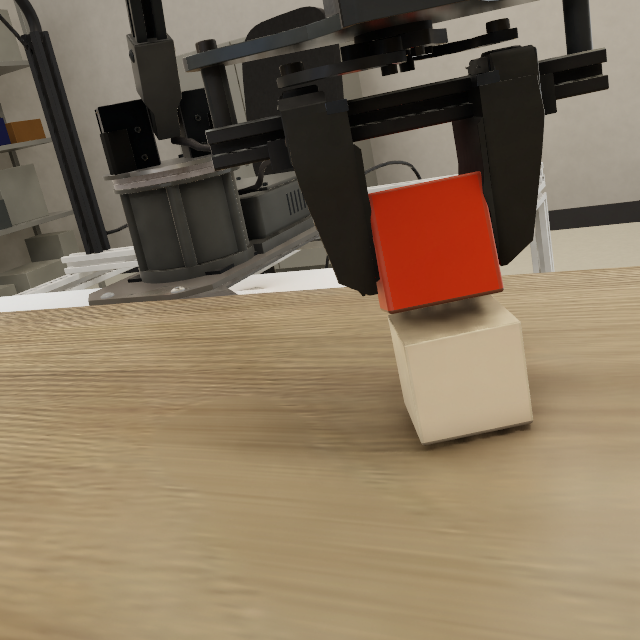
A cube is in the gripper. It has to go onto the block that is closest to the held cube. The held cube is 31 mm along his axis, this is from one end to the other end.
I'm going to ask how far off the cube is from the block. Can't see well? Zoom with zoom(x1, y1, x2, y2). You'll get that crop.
zoom(340, 140, 620, 420)
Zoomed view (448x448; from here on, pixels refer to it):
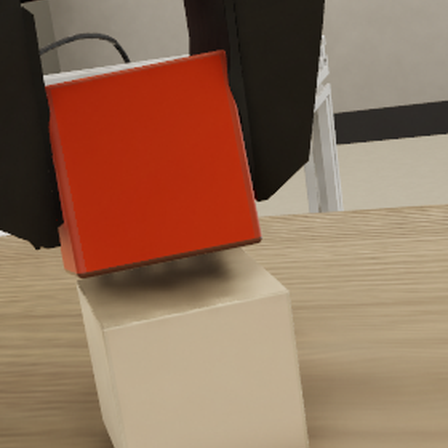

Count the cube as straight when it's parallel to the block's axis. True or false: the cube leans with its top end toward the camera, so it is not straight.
False

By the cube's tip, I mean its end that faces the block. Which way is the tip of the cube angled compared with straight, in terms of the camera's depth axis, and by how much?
Toward the camera, 13.7°

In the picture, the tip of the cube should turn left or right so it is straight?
left

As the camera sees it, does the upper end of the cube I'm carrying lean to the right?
No

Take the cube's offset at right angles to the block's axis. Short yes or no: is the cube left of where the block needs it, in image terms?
Yes
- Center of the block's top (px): [175, 283]
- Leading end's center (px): [157, 259]
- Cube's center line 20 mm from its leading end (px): [134, 142]
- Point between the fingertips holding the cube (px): [144, 208]
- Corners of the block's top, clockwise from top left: [74, 279], [240, 244], [291, 288], [100, 328]
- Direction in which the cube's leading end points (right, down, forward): [0.20, 0.98, 0.04]
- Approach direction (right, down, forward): [0.20, 0.94, 0.28]
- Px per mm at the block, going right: 6.0
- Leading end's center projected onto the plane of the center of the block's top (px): [162, 286]
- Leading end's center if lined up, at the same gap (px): [171, 256]
